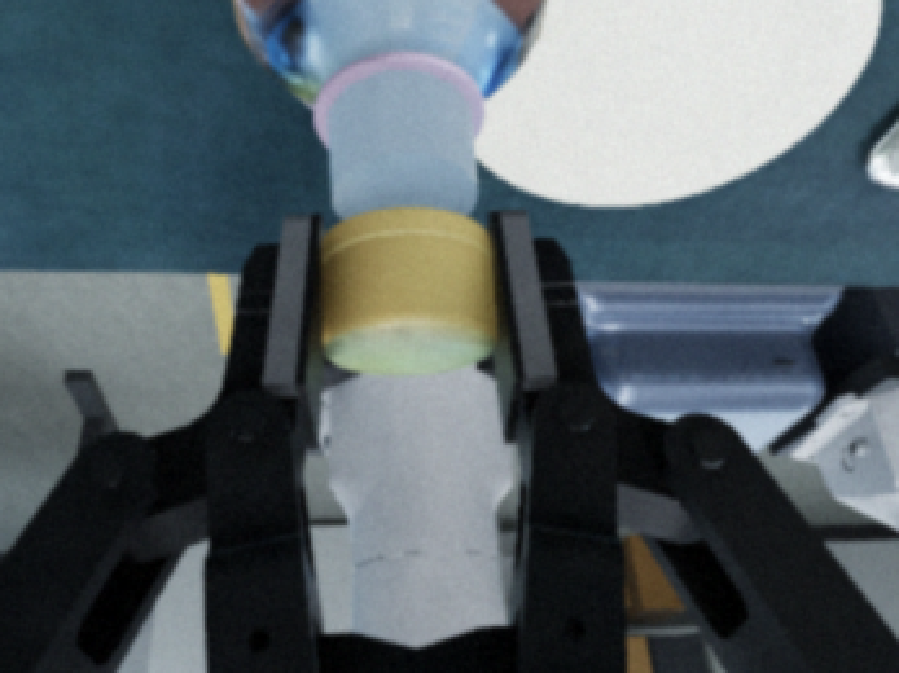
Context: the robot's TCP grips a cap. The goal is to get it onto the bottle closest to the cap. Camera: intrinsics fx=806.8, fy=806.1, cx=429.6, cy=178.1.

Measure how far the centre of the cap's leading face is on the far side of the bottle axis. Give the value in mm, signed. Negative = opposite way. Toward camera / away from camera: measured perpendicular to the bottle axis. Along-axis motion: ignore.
9
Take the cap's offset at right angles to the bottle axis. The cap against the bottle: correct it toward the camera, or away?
toward the camera
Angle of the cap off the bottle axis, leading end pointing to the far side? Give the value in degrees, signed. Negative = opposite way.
-7.8
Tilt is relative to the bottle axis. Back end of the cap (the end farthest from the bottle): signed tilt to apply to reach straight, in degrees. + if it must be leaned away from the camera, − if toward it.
-7.8°
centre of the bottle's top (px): (405, 198)
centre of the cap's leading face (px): (405, 245)
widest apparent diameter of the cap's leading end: 168 px
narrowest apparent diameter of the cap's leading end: 72 px
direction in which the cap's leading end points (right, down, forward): [-0.05, -0.87, 0.50]
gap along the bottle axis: 4 mm
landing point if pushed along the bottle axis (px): (404, 227)
